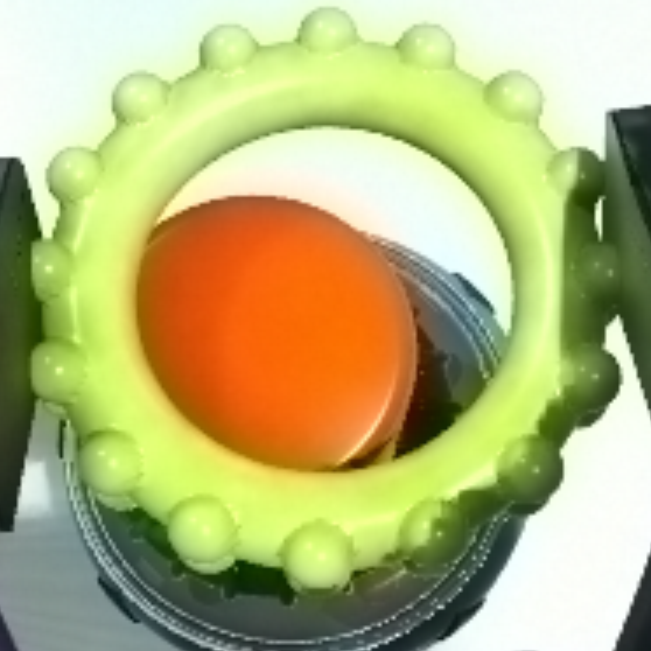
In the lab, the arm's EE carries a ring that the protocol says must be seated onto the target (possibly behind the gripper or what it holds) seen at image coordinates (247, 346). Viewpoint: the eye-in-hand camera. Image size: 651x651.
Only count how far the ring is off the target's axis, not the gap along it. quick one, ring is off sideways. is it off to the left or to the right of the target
to the right
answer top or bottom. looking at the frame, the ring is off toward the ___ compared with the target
top
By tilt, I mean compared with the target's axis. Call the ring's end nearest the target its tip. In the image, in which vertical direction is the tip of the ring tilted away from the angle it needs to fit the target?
Down
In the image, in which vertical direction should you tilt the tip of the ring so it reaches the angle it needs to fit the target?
Up
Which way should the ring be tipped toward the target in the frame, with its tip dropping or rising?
rising
